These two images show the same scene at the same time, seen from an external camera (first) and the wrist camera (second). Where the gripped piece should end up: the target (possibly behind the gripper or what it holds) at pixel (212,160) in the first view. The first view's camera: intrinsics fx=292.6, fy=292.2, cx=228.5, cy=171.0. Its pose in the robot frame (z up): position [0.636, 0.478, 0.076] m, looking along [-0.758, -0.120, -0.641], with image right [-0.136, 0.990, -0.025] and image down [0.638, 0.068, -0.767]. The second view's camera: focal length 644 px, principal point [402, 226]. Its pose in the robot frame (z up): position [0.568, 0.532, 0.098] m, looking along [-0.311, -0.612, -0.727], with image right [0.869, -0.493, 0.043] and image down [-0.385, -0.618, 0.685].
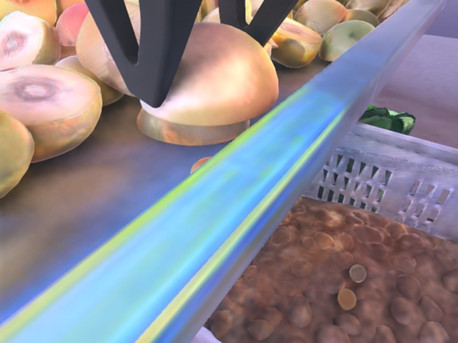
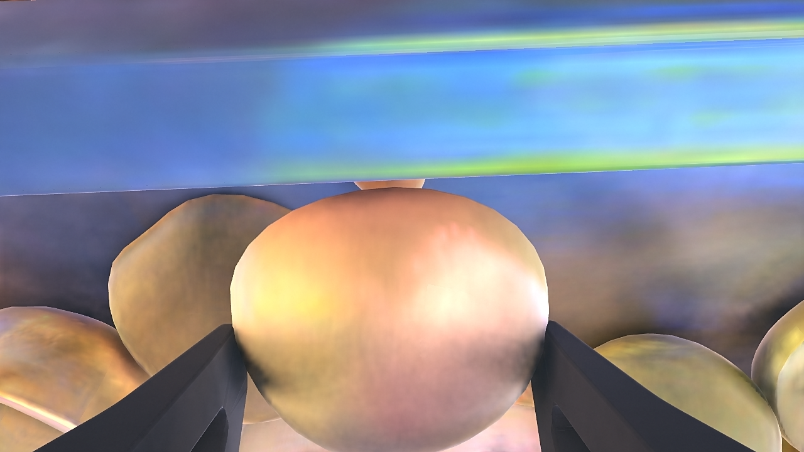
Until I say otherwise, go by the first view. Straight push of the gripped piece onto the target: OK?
Yes. It's lined up and straight, so slide it straight on.

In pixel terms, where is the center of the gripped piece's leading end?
[209, 92]

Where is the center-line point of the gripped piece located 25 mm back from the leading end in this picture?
[205, 26]

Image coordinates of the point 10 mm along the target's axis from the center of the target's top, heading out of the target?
[211, 144]

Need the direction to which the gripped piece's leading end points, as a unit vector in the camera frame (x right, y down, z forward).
[0.02, 0.78, 0.63]

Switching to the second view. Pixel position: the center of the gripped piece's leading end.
[391, 304]

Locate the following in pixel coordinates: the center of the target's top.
[385, 182]

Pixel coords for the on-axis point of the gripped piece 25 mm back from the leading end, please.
[394, 433]

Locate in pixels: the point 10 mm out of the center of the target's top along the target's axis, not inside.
[386, 212]

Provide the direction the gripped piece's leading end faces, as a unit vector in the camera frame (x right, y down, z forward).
[-0.03, -0.69, 0.72]

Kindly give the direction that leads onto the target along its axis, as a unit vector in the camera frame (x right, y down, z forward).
[-0.04, -0.69, 0.73]

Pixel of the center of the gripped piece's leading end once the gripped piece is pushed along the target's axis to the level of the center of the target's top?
[386, 176]

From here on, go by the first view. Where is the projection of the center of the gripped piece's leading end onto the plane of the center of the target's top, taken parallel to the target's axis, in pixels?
[214, 162]

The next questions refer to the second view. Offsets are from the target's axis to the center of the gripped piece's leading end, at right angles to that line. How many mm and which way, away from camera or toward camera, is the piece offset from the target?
1.5 mm toward the camera.

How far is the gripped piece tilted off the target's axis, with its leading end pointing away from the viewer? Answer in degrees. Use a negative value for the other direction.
-1
